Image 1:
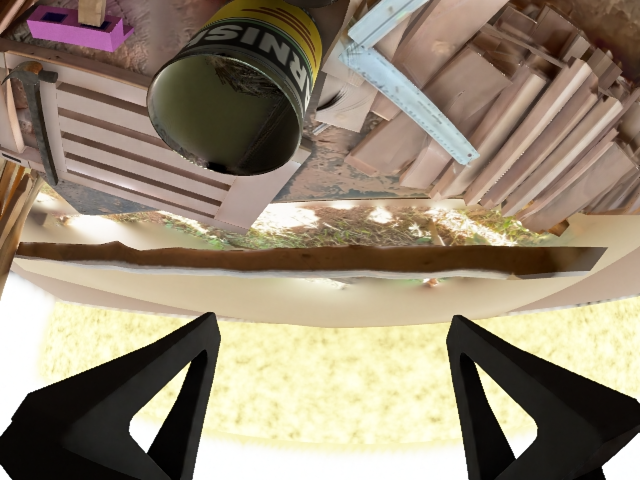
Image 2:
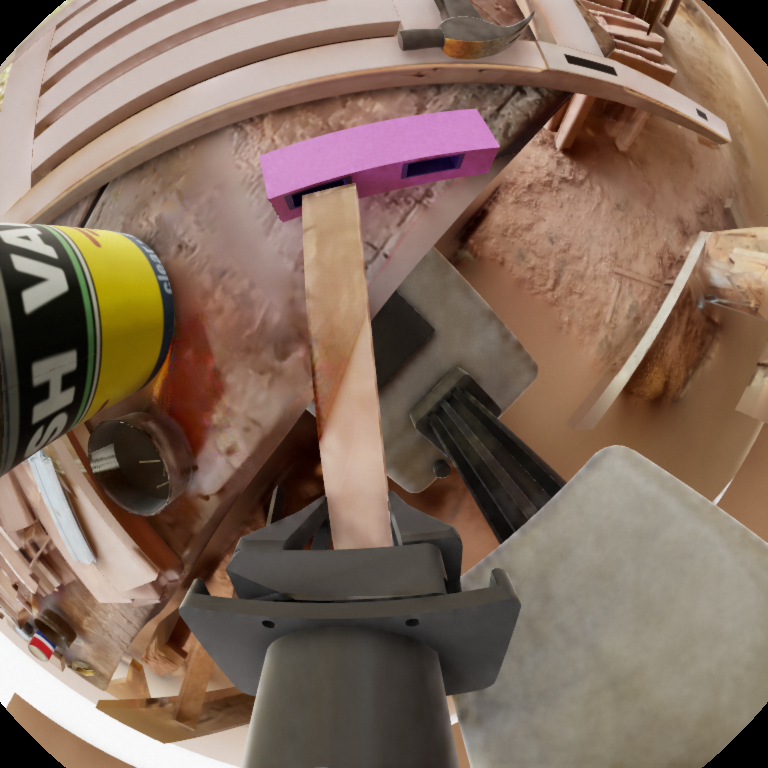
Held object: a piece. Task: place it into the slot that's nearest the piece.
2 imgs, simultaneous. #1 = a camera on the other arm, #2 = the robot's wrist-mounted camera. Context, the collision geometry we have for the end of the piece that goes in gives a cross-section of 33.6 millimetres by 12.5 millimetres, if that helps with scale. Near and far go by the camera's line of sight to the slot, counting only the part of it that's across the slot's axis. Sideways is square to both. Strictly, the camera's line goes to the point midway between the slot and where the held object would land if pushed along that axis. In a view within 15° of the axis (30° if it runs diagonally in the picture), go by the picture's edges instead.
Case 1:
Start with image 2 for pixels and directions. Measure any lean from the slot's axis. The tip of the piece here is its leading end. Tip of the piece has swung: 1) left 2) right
2
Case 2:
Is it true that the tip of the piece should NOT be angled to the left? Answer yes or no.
no
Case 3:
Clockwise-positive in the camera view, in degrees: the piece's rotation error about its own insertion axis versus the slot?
-6.1°
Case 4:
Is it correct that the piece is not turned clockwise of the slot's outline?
Yes
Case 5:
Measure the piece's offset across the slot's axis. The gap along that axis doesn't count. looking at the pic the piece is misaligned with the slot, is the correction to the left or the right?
to the left
